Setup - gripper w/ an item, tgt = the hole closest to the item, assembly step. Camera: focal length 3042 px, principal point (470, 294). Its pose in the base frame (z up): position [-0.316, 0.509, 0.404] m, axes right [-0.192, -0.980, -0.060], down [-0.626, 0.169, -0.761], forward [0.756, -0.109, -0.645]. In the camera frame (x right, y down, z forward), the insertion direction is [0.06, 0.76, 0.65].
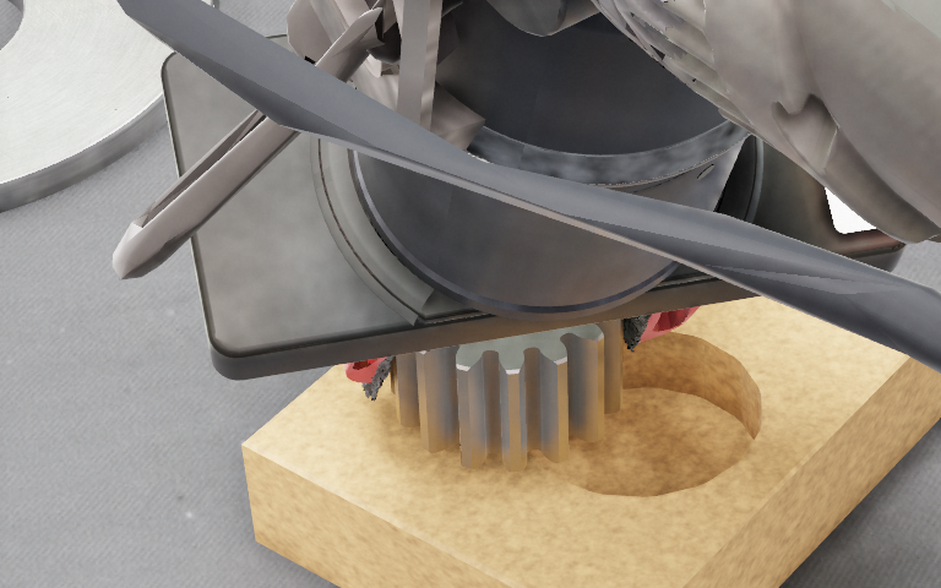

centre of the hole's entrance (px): (637, 410)
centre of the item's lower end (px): (507, 390)
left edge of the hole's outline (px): (512, 416)
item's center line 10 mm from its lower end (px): (506, 350)
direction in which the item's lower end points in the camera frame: [0.03, 0.74, 0.68]
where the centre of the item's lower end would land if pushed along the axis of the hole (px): (510, 422)

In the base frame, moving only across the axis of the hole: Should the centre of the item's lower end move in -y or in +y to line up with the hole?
-y

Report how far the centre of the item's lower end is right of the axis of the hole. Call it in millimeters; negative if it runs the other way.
-23.5

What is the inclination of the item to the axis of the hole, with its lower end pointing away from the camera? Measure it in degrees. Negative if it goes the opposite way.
2

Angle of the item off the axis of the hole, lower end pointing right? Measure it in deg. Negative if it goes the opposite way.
-1

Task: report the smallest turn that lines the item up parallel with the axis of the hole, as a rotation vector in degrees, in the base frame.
[-1, 3, 0]

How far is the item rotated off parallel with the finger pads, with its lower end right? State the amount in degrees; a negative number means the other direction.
0

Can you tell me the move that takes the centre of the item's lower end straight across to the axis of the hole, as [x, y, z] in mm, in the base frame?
[-2.8, -23.4, 0.0]

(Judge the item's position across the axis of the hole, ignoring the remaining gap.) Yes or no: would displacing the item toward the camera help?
No
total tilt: 3 degrees
